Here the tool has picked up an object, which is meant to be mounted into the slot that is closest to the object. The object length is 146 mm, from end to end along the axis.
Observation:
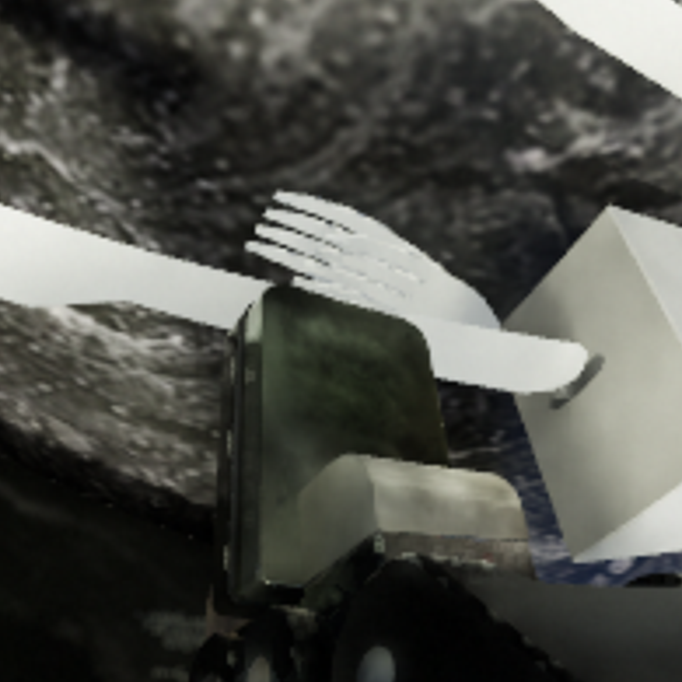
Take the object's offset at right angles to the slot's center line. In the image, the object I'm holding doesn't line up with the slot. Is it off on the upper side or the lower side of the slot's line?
upper
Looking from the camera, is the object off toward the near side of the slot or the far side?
Near side
